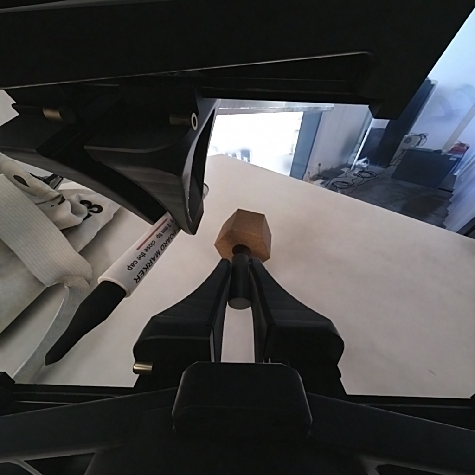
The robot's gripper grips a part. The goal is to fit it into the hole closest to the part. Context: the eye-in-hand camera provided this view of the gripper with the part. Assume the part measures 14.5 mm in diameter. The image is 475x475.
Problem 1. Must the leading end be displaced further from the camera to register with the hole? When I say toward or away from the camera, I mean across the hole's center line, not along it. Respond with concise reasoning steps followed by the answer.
Leading end at [240, 260], hole at [241, 251]
Gap along the axis ≈ 14.3 mm
Pushed straight in, it lands at [243, 247]
Its miss has a component of 4.9 px nearer to the camera
Scale that way ≈ 0.87 px/mm
Offset = 4.9 / 0.87 = 5.6 mm
=> yes
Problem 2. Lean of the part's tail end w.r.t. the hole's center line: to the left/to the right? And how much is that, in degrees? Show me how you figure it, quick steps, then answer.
Leading end at [240, 260]
30 mm back along its center line: [239, 295]
If it were straight, that would be at [231, 294]
The difference has a component of 7.8 px to the right
At about 1.62 px/mm, that's 7.8 / 1.62 = 4.8 mm
Its tail end leans asin(4.8 / 30) = 9° that way, so its leading end points to the left
=> 9° right
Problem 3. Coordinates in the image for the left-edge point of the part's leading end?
[230, 258]
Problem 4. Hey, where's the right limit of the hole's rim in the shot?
[251, 254]
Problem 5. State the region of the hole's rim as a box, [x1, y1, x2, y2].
[231, 244, 251, 258]
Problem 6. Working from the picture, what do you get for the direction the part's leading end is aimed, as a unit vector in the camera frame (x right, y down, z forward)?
[0.03, -0.64, 0.77]
